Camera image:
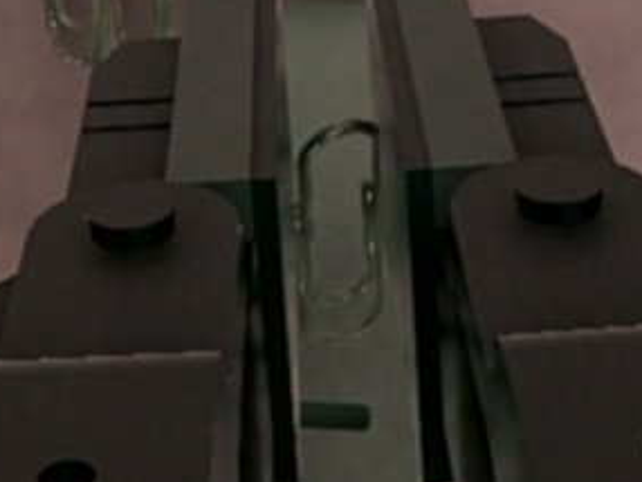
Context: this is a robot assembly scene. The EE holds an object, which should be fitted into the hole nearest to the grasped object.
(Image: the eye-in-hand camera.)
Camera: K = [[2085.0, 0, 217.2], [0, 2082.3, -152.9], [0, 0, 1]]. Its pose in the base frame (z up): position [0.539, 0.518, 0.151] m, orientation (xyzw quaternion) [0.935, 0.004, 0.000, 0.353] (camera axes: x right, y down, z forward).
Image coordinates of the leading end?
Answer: x=345, y=339

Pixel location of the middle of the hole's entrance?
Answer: x=316, y=415

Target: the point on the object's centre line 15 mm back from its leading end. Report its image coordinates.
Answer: x=339, y=233

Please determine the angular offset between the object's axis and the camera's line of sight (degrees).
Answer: 32°

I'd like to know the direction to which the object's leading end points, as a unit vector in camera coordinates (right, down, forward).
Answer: [0.07, 0.71, 0.70]

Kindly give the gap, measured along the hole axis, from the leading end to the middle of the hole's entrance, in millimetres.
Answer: 10 mm

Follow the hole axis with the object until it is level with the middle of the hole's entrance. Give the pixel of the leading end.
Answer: x=346, y=411

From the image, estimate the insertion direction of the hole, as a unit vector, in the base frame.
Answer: [0.06, -1.00, 0.00]

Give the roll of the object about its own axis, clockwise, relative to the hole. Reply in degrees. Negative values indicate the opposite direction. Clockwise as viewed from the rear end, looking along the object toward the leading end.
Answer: -25

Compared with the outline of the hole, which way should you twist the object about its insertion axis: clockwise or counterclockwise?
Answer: Twist it clockwise.

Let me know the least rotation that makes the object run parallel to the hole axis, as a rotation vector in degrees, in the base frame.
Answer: [-3, 0, -1]

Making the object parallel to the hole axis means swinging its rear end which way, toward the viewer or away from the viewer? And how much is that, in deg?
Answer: away, 3°

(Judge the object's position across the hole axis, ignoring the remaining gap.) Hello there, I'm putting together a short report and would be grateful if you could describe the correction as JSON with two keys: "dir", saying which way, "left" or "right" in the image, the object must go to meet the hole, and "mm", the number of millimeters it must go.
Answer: {"dir": "left", "mm": 3}

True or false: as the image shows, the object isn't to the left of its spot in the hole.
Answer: True

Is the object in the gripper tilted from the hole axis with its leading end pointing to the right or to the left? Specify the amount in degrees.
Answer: right, 1°

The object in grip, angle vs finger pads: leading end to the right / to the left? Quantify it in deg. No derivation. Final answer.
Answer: 0°

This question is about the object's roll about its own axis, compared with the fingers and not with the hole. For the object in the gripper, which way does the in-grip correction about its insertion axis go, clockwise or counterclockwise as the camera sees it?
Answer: clockwise

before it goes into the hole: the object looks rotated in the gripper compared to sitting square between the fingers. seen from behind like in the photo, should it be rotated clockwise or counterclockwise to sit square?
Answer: clockwise

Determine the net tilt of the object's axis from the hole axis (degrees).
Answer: 3°
